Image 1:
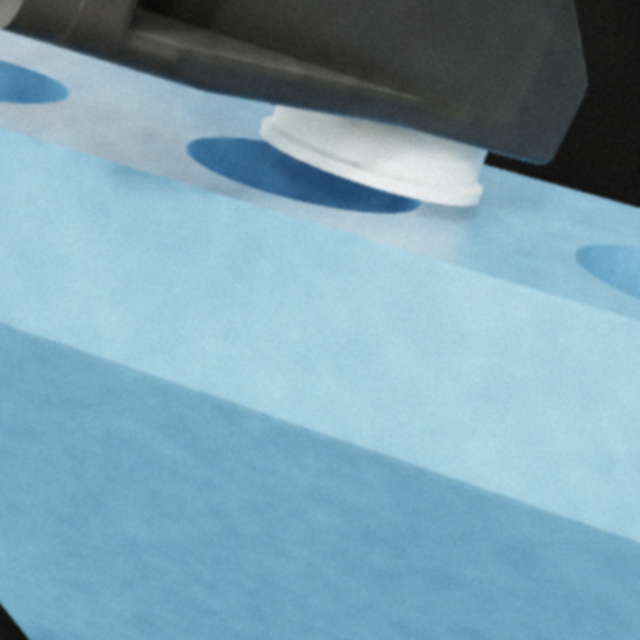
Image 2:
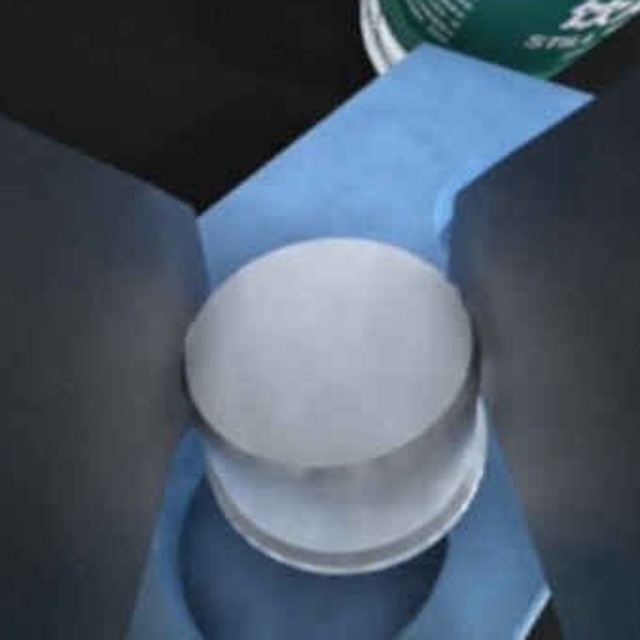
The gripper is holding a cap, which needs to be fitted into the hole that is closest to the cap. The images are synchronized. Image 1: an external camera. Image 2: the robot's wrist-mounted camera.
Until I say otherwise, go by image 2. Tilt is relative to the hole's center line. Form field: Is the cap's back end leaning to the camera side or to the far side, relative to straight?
The back end leans 4.0° to the far side.
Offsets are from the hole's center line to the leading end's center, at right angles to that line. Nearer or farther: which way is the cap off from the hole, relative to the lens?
Farther
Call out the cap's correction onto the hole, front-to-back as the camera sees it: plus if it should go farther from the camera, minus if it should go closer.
-5 mm
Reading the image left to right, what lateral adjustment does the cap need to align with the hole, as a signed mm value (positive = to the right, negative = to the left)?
-7 mm
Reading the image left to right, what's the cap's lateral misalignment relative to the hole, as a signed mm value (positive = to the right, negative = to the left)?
+7 mm
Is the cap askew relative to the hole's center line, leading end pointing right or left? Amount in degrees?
Left, 1.4°
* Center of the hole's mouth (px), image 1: [303, 173]
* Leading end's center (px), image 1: [368, 164]
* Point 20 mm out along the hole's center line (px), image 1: [338, 33]
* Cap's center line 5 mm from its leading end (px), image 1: [380, 130]
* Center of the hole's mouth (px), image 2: [298, 500]
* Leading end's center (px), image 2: [343, 428]
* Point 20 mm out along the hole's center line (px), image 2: [265, 417]
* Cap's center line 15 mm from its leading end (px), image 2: [328, 349]
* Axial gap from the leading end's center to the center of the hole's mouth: 4 mm
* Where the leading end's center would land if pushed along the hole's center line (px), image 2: [346, 442]
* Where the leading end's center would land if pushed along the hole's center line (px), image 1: [362, 189]
